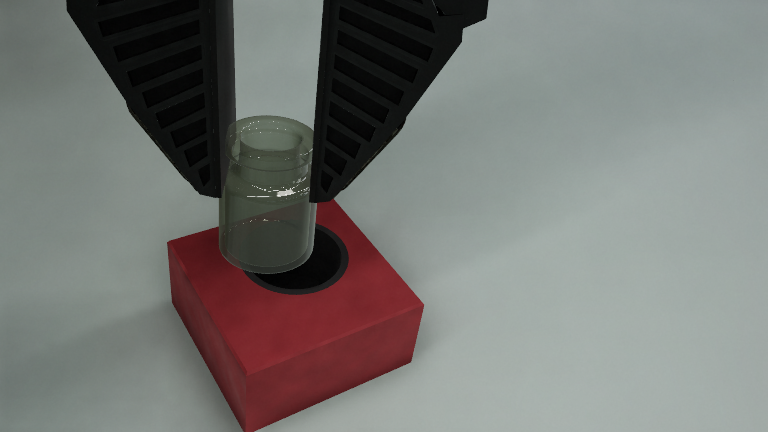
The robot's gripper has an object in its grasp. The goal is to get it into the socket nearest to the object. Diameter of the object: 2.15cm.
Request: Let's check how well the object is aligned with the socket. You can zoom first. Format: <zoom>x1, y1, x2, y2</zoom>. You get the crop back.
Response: <zoom>160, 90, 470, 400</zoom>
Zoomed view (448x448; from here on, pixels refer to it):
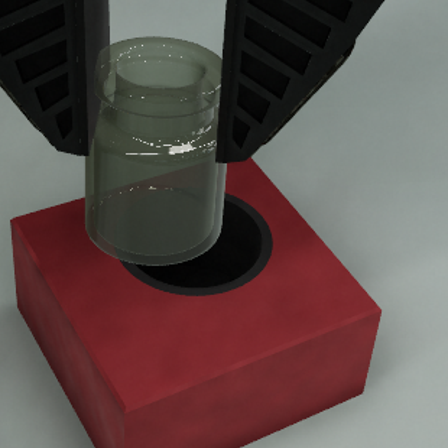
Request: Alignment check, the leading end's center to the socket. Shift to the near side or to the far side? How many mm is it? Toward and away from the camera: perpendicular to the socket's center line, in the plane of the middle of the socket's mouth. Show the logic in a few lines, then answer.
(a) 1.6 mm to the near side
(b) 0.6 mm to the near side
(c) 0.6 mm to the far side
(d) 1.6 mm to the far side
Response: Leading end at (153, 225), socket at (194, 238)
Gap along the axis ≈ 4.0 mm
Pushed straight in, it lands at (153, 243)
Its miss has a component of 6.9 px to the near side
Scale that way ≈ 4.23 px/mm
Offset = 6.9 / 4.23 = 1.6 mm
Final answer: d
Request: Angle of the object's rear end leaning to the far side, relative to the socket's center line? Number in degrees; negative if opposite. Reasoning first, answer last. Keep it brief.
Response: Leading end at (153, 225)
20 mm back along its center line: (158, 117)
If it were straight, that would be at (157, 126)
The difference has a component of 9.5 px to the far side
At about 4.08 px/mm, that's 9.5 / 4.08 = 2.3 mm
Its rear end leans asin(2.3 / 20) = 7° that way, so its leading end points to the near side
Final answer: 7
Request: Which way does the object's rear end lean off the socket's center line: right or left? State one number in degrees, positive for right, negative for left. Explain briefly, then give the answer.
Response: Leading end at (153, 225)
20 mm back along its center line: (158, 117)
If it were straight, that would be at (157, 126)
The difference has a component of 0.5 px right
At about 6.8 px/mm, that's 0.5 / 6.8 = 0.1 mm
Its rear end leans asin(0.1 / 20) = 0° that way
Final answer: 0
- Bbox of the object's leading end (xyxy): [85, 188, 221, 267]
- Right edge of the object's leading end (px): (221, 228)
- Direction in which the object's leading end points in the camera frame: [-0.12, 0.83, 0.54]
